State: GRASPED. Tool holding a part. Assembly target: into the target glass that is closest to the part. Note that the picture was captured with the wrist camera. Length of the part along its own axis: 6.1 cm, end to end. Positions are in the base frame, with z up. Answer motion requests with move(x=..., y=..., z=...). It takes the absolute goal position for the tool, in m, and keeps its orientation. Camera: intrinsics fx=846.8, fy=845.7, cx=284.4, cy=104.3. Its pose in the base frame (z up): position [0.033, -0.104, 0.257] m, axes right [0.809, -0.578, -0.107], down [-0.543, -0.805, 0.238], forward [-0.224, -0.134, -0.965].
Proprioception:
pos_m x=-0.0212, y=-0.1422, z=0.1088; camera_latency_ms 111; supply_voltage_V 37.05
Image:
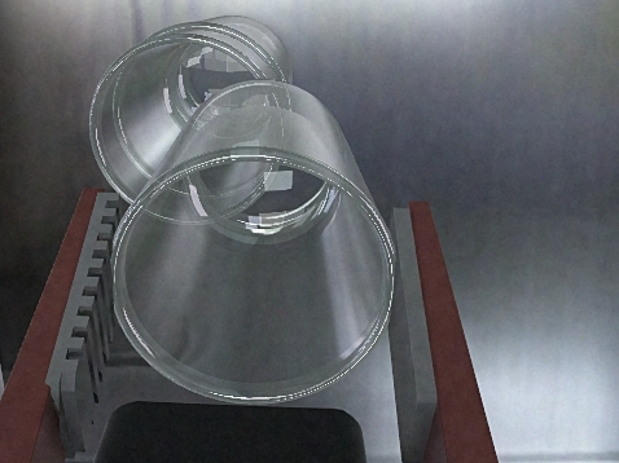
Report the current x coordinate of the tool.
-0.0212
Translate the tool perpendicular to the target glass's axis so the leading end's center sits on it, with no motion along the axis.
move(x=-0.0381, y=-0.1280, z=0.1088)
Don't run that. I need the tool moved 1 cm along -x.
move(x=-0.0312, y=-0.1422, z=0.1088)
